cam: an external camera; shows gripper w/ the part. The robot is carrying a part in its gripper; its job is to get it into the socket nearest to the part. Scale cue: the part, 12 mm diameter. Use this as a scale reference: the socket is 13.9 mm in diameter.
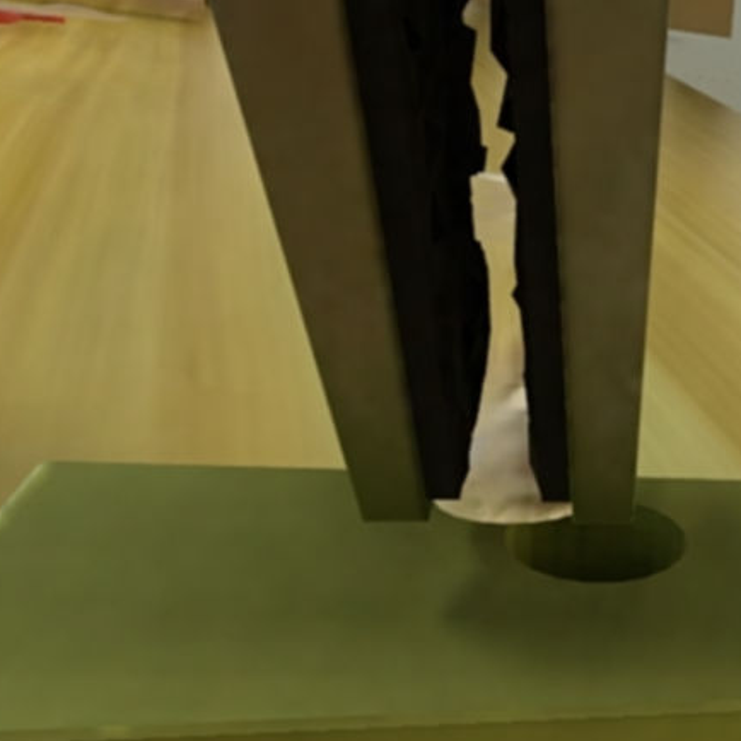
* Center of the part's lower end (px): x=518, y=494
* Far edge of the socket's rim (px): x=597, y=497
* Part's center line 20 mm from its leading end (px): x=509, y=234
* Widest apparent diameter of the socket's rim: 182 px
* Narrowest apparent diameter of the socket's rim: 85 px
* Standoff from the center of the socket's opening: 0.0035 m
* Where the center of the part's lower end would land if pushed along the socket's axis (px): x=517, y=533
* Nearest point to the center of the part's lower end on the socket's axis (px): x=600, y=499

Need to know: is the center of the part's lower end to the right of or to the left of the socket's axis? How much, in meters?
Left, 0.0061 m

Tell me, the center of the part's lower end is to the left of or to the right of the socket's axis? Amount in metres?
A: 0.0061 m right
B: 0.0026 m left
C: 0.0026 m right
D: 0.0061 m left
D

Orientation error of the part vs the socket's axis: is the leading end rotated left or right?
Right

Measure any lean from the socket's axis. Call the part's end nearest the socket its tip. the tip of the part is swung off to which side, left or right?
right

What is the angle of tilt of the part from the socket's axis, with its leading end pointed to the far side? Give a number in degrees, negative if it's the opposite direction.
-6

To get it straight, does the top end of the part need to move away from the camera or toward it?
Toward
